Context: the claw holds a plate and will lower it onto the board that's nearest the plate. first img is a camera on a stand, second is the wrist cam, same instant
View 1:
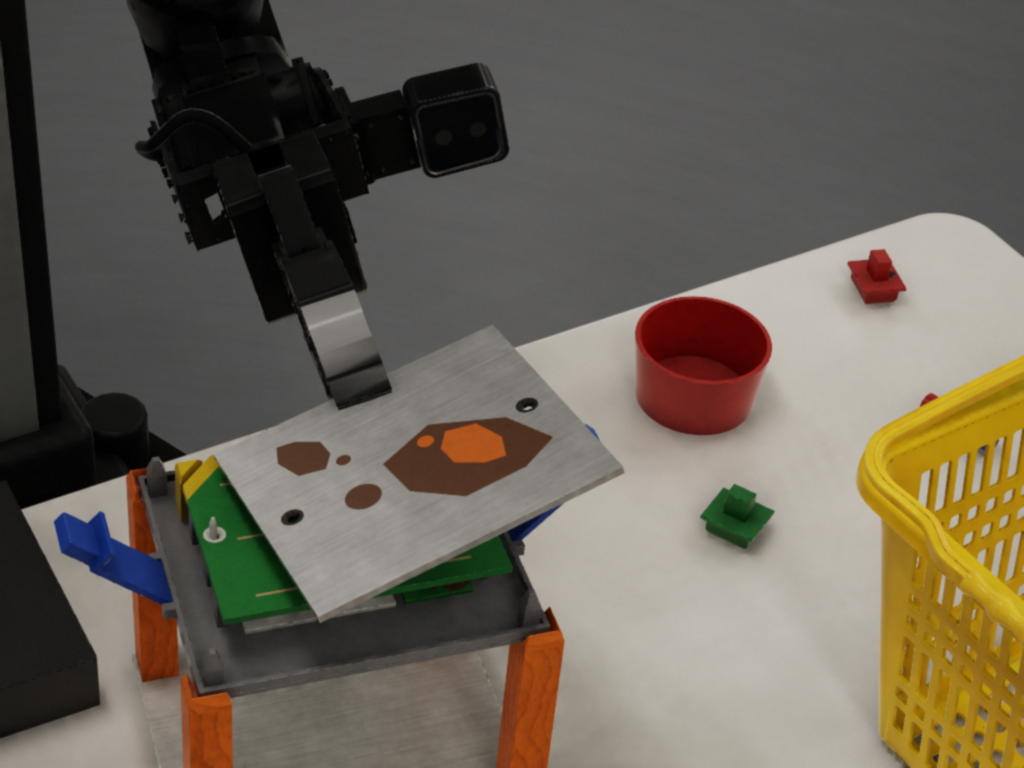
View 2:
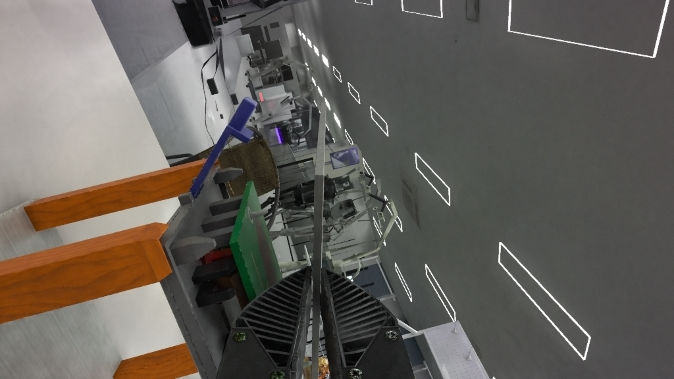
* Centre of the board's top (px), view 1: (341, 512)
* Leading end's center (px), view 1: (413, 466)
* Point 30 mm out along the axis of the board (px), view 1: (342, 463)
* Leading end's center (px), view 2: (316, 234)
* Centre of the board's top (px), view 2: (276, 296)
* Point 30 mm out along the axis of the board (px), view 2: (322, 283)
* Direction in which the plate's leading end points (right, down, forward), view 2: [-1.00, -0.03, -0.03]
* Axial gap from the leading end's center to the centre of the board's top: 34.1 mm
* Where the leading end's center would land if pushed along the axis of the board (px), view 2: (264, 248)
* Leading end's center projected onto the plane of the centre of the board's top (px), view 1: (409, 523)
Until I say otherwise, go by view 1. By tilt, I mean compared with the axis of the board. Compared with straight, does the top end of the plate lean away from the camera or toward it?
away
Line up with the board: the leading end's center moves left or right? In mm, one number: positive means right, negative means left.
-30.6
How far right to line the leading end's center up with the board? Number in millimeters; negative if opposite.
-30.6
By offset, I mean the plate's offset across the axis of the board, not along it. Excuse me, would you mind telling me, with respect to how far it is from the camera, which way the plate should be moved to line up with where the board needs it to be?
Farther from the camera
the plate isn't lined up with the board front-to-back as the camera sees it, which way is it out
forward, toward the camera
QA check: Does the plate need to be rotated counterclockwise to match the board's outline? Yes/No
No
